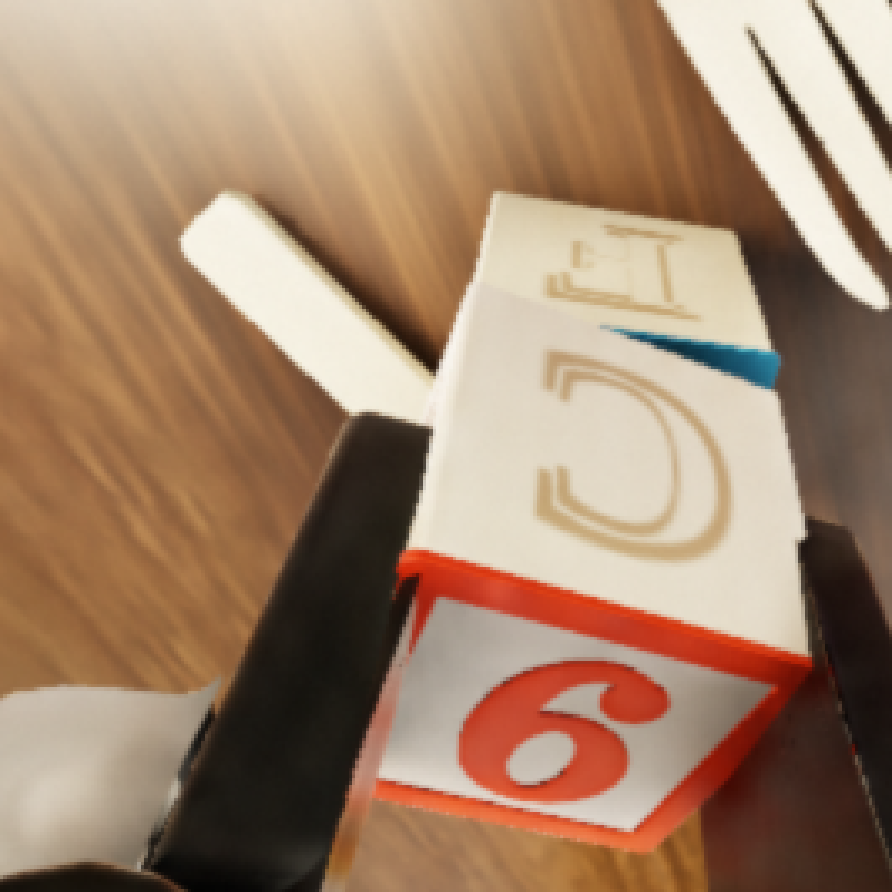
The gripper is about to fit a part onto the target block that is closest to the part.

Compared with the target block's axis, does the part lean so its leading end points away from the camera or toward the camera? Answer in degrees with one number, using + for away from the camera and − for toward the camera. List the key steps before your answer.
Leading end at [570, 454]
30 mm back along its center line: [544, 730]
If it were straight, that would be at [561, 699]
The difference has a component of 34.4 px away from the camera
At about 9.44 px/mm, that's 34.4 / 9.44 = 3.6 mm
Its back end leans asin(3.6 / 30) = 7° that way, so its leading end points toward the camera
Final answer: -7
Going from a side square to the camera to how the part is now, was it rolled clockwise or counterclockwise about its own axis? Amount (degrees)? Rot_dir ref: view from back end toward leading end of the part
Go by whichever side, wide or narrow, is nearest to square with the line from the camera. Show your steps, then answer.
Across its leading end, its midline runs from [425, 405] to [705, 499]
Square to the camera, that would run from [420, 440] to [719, 469]
So it's rolled about 17° clockwise
Final answer: Clockwise, 17°
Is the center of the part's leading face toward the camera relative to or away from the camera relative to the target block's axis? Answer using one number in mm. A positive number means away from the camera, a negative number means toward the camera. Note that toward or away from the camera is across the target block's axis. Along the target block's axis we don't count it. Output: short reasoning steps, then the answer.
Leading end at [570, 454], target block at [599, 460]
Gap along the axis ≈ 2.3 mm
Pushed straight on, it lands at [571, 441]
Its miss has a component of 18.9 px toward the camera
Scale that way ≈ 8.49 px/mm
Offset = 18.9 / 8.49 = 2.2 mm
Final answer: -2.2
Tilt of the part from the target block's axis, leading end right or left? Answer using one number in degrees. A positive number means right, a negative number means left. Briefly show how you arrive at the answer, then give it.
Leading end at [570, 454]
30 mm back along its center line: [544, 730]
If it were straight, that would be at [561, 699]
The difference has a component of 17.8 px left
At about 14.3 px/mm, that's 17.8 / 14.3 = 1.2 mm
Its back end leans asin(1.2 / 30) = 2° that way, so its leading end points right
Final answer: 2
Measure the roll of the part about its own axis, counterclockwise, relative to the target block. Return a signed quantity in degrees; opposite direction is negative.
-13
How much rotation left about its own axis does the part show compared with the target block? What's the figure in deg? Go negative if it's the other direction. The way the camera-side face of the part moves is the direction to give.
-13
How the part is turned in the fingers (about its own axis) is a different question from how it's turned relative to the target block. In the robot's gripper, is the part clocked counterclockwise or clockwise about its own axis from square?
Clockwise
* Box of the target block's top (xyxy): [440, 306, 783, 584]
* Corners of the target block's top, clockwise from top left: [461, 306], [783, 356], [709, 584], [440, 550]
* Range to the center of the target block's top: 9.0 cm
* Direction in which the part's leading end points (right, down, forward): [0.04, -0.69, 0.73]
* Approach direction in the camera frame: [0.00, -0.59, 0.81]
